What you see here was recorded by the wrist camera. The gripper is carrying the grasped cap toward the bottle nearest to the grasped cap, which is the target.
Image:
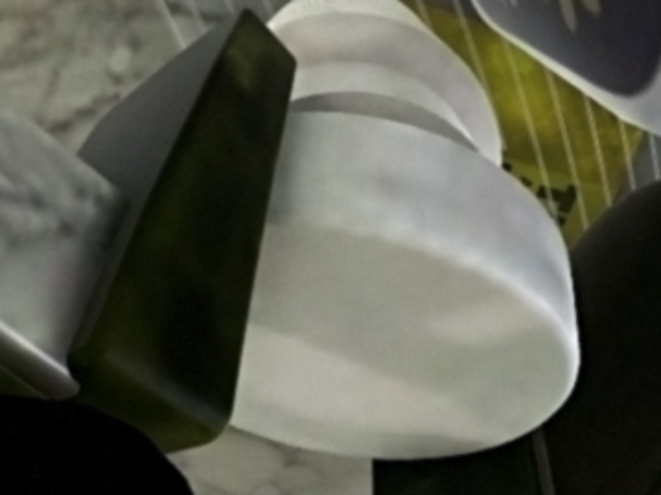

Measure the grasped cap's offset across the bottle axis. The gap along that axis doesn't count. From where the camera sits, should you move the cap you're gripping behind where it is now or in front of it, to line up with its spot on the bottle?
Behind
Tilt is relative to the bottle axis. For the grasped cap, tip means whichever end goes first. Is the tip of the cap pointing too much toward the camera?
Yes
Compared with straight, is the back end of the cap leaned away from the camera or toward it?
Away from the camera
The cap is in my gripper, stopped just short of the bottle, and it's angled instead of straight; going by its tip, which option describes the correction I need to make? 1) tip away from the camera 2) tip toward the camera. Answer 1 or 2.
1
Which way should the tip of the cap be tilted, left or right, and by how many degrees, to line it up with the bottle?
Left, 10 degrees
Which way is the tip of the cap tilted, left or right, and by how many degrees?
Right, 10 degrees
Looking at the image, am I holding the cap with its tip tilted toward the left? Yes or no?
No
